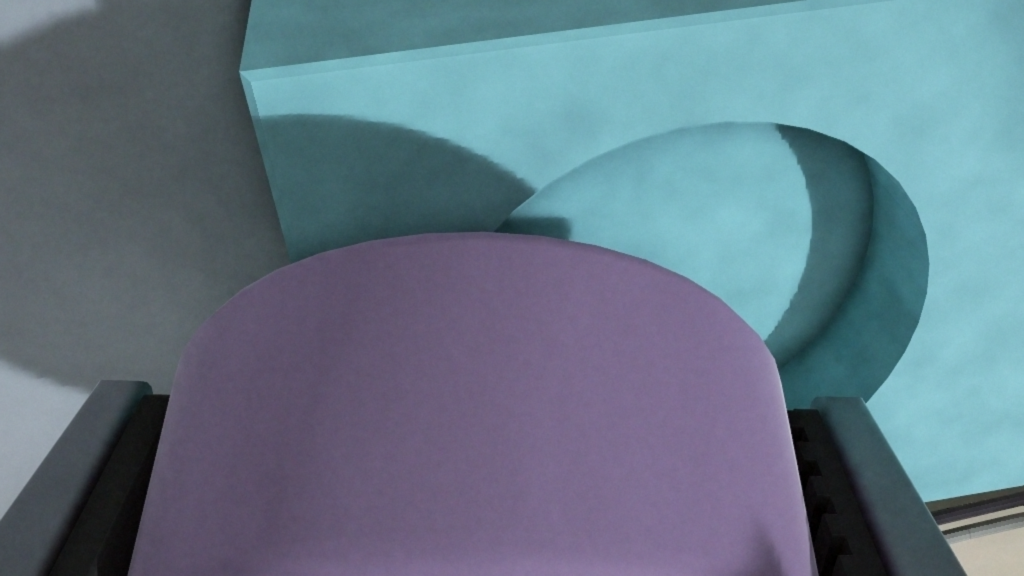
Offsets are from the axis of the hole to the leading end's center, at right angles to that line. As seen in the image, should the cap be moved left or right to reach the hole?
Right
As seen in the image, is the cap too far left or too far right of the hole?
Too far left
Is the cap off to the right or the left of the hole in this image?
The left
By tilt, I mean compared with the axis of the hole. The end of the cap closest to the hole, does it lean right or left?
It leans right.
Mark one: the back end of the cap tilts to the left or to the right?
left
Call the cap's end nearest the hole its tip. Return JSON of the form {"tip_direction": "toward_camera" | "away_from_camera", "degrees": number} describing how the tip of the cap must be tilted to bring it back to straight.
{"tip_direction": "away_from_camera", "degrees": 14}
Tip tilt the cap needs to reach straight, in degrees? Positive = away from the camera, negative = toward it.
+14°
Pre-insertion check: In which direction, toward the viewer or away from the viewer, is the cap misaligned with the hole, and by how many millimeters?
Toward the viewer, 12.8 mm
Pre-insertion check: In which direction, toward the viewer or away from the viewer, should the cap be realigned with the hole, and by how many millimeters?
Away from the viewer, 12.8 mm
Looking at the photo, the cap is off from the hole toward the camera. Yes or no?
Yes
